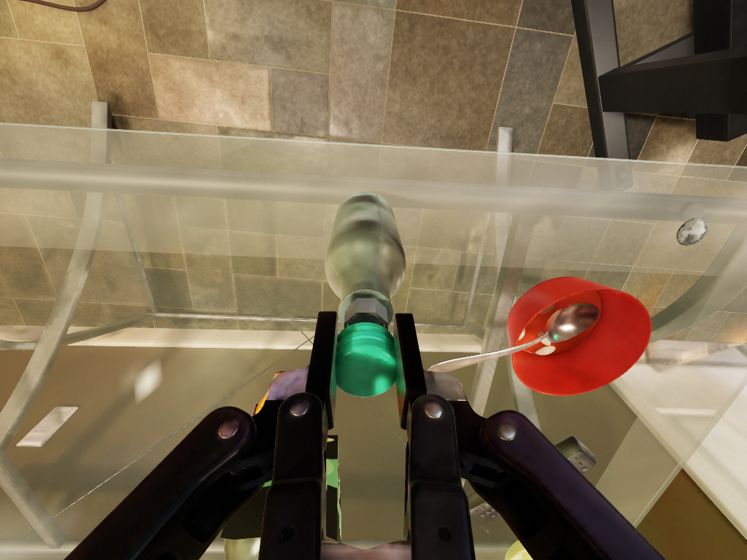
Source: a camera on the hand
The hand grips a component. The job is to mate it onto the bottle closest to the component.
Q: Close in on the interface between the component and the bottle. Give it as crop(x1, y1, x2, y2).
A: crop(310, 280, 420, 390)
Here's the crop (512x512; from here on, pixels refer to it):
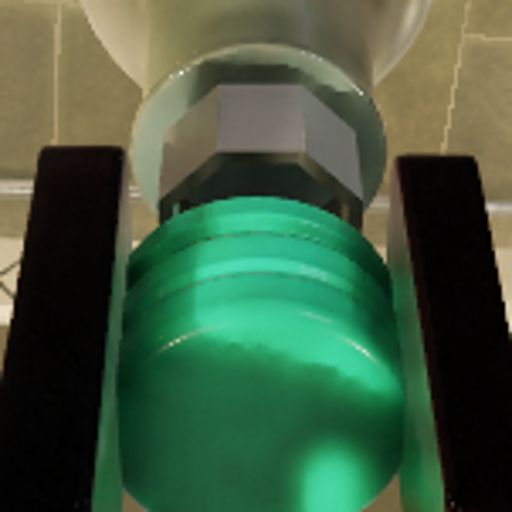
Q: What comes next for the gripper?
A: Shift the component 1.7 mm closer to the camera. Then slide it straight on.
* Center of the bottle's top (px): (259, 237)
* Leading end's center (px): (253, 312)
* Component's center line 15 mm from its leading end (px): (257, 434)
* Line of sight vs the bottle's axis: 36.1°
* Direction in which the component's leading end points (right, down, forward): [-0.05, -0.47, 0.88]
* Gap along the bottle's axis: 8.8 mm
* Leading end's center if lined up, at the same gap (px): (260, 297)
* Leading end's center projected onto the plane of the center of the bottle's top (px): (253, 252)
